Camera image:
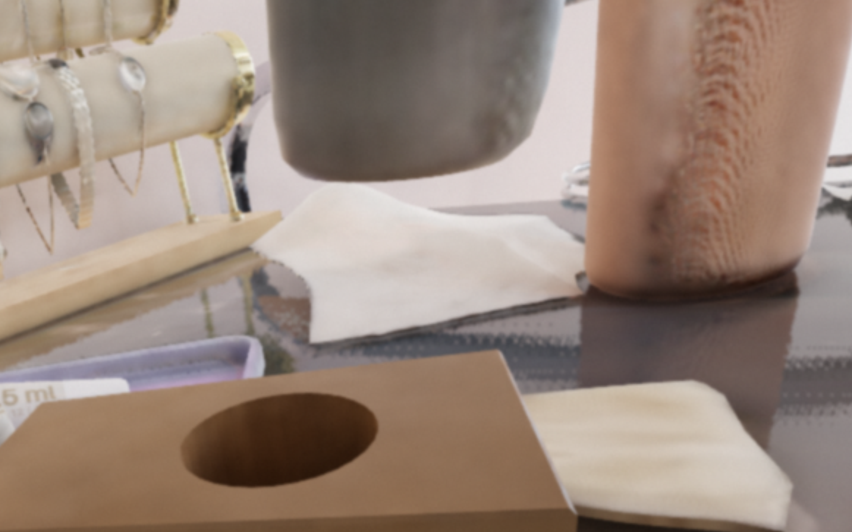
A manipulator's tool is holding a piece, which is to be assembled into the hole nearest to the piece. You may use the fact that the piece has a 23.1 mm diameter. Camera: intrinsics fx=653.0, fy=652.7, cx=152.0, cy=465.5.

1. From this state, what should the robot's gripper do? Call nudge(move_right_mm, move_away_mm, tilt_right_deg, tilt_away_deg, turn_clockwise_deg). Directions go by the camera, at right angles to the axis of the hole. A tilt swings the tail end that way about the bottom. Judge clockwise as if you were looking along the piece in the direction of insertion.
nudge(-15.5, 3.8, -7, 3, 0)
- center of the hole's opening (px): [275, 434]
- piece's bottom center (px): [398, 162]
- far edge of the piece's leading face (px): [385, 145]
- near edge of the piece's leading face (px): [414, 184]
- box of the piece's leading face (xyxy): [282, 140, 526, 187]
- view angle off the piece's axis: 80.5°
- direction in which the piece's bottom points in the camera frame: [0.13, 0.84, 0.53]
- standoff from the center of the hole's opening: 28.4 mm
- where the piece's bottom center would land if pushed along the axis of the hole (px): [413, 433]
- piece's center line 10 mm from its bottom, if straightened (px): [390, 36]
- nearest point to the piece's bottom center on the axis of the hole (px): [235, 193]
